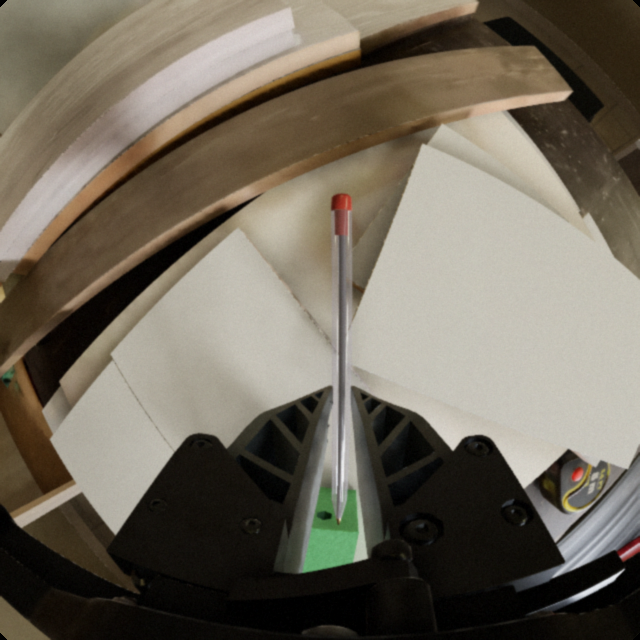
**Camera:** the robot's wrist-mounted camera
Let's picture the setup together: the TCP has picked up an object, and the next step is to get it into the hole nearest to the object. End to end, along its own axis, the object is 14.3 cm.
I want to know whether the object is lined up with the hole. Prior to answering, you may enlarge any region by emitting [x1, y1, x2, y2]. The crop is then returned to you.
[290, 440, 400, 550]
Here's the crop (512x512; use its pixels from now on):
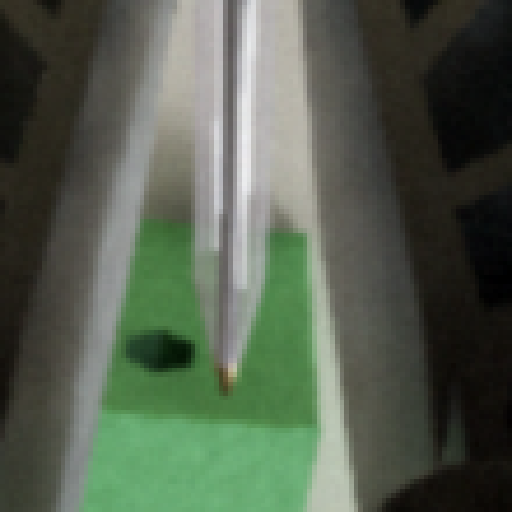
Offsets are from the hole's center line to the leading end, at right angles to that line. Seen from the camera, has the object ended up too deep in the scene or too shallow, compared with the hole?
Too shallow
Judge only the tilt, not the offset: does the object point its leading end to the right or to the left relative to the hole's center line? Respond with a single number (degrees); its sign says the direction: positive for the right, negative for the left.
4
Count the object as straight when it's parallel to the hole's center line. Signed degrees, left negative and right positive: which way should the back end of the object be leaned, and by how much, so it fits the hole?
+4°
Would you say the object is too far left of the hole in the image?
No
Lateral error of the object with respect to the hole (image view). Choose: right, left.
Right
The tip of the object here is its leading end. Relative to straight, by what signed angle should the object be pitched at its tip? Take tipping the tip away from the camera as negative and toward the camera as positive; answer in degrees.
+12°
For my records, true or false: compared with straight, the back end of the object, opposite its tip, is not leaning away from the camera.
True
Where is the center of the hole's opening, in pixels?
[159, 351]
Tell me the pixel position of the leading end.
[225, 395]
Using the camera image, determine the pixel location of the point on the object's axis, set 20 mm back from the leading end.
[229, 265]
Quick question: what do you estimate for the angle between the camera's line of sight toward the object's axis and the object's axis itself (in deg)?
41
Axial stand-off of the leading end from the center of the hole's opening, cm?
0.06 cm
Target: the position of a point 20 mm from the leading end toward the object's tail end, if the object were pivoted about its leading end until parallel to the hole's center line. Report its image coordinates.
[247, 241]
